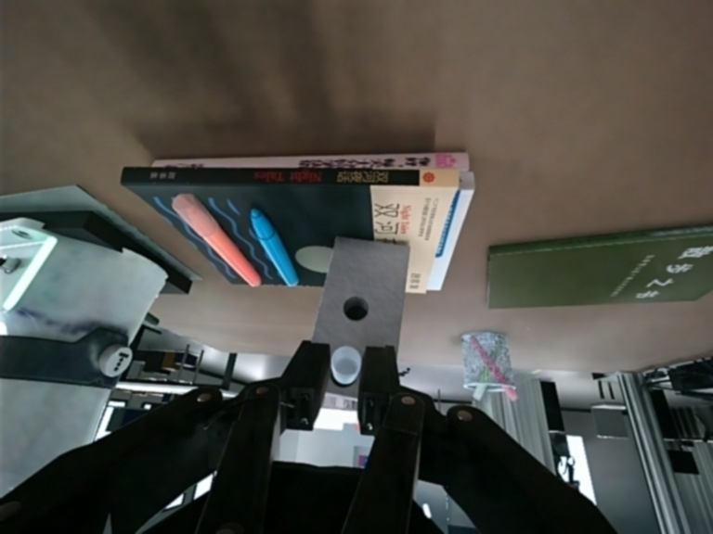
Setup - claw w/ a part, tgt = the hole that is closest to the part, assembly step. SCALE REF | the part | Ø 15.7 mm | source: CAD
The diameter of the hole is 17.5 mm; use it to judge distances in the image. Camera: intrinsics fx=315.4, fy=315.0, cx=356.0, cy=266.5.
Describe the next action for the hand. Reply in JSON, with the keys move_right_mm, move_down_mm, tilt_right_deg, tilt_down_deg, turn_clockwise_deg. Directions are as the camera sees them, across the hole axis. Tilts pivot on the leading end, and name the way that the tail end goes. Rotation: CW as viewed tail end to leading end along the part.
{"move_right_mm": -1.8, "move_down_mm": 0.0, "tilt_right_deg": -4, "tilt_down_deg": 0, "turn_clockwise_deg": 0}
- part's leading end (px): x=345, y=370
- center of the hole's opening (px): x=343, y=372
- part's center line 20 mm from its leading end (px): x=346, y=364
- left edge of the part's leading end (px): x=332, y=370
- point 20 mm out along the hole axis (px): x=341, y=367
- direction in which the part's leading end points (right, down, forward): [-0.04, 0.44, 0.89]
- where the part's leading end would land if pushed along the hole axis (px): x=346, y=372
